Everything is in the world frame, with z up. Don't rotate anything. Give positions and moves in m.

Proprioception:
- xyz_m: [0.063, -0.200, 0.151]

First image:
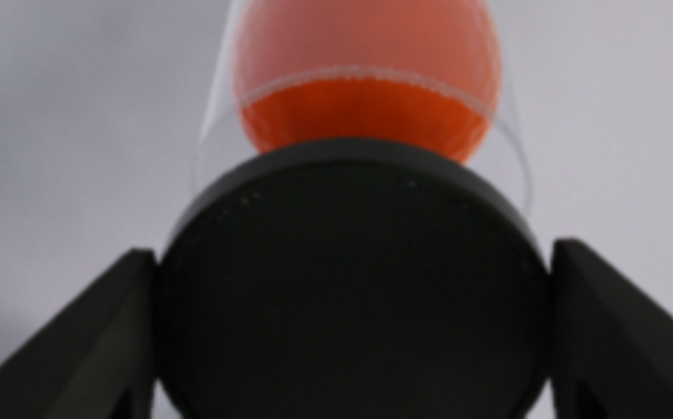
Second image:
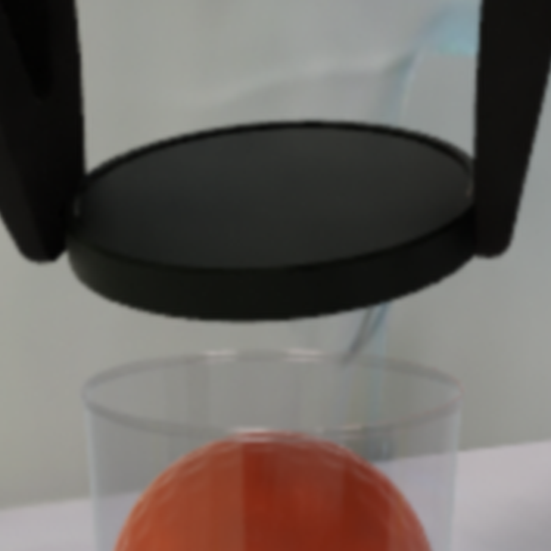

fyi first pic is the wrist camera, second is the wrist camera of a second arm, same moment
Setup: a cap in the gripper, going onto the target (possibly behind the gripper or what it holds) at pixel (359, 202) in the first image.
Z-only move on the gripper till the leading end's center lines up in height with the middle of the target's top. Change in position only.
[0.000, 0.000, -0.017]
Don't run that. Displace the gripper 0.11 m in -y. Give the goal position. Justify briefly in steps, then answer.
Now at [0.063, -0.200, 0.151]
Move by [0.000, -0.110, 0.000]
x: 0.063 + 0.000 = 0.063
y: -0.200 - 0.110 = -0.310
z: 0.151 + 0.000 = 0.151
Answer: [0.063, -0.310, 0.151]
